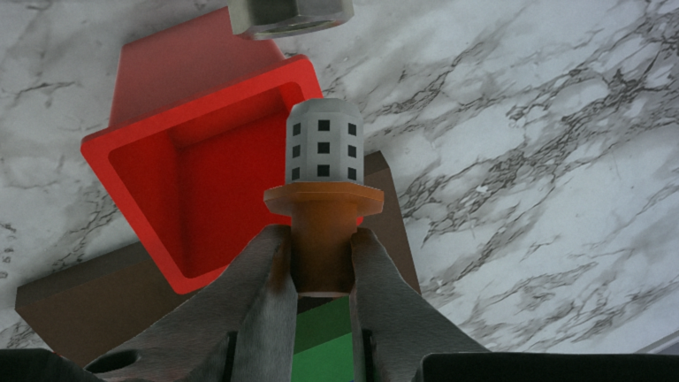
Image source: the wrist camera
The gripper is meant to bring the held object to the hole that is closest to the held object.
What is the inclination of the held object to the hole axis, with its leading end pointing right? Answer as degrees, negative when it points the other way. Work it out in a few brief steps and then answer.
Leading end at (325, 109)
30 mm back along its center line: (324, 239)
If it were straight, that would be at (347, 236)
The difference has a component of 23.4 px left
At about 4.44 px/mm, that's 23.4 / 4.44 = 5.3 mm
Its tail end leans asin(5.3 / 30) = 10° that way, so its leading end points right
=> +10
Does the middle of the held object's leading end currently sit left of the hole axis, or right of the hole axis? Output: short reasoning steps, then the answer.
Leading end at (325, 109), hole at (295, 29)
Gap along the axis ≈ 18.7 mm
Pushed straight in, it lands at (311, 26)
Its miss has a component of 16.6 px right
Scale that way ≈ 4.44 px/mm
Offset = 16.6 / 4.44 = 3.7 mm
=> right
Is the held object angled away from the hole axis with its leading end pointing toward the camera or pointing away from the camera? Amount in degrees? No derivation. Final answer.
22° away
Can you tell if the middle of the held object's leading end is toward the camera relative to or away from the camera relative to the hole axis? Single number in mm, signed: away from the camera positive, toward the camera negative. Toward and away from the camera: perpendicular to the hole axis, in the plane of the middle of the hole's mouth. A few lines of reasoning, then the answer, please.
Leading end at (325, 109), hole at (295, 29)
Gap along the axis ≈ 18.7 mm
Pushed straight in, it lands at (311, 26)
Its miss has a component of 0.6 px toward the camera
Scale that way ≈ 0.51 px/mm
Offset = 0.6 / 0.51 = 1.2 mm
=> -1.2
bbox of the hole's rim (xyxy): [253, 20, 336, 37]
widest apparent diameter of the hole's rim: 84 px
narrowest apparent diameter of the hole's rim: 10 px
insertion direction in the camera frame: [-0.17, -0.98, -0.13]
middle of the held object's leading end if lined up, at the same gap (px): (309, 112)
